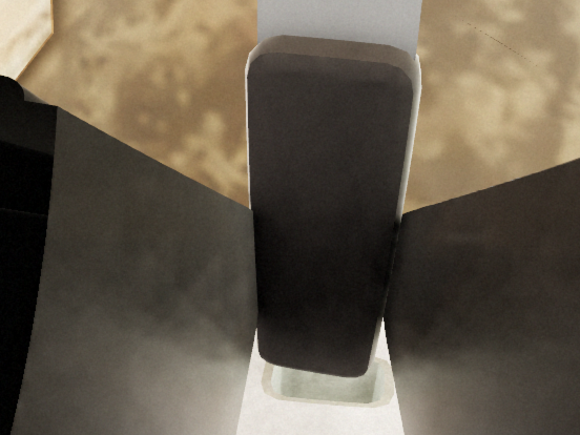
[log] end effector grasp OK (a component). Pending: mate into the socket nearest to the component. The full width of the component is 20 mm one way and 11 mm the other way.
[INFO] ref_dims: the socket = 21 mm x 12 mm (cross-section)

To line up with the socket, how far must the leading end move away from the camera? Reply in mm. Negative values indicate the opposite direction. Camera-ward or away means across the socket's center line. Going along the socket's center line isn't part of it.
1.9
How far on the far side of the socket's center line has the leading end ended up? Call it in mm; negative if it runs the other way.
-1.9
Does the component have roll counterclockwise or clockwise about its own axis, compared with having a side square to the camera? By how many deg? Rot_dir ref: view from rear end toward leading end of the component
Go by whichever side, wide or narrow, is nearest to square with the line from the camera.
clockwise, 7.3°
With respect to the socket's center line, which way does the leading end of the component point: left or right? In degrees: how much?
0.0°
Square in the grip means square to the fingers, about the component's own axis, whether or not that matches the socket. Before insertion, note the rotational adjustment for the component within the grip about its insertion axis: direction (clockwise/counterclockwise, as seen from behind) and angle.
Counterclockwise, 10.2°
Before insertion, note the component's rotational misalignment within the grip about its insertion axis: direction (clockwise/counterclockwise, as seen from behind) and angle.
Clockwise, 10.2°
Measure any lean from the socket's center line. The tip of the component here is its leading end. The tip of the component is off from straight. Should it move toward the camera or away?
toward
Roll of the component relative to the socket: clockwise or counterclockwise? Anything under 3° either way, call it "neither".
clockwise
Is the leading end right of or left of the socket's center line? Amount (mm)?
left, 2.6 mm
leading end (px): (316, 354)
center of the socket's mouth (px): (328, 377)
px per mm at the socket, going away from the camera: 3.7
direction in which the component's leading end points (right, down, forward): [-0.04, 0.88, 0.47]
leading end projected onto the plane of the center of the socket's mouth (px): (314, 383)
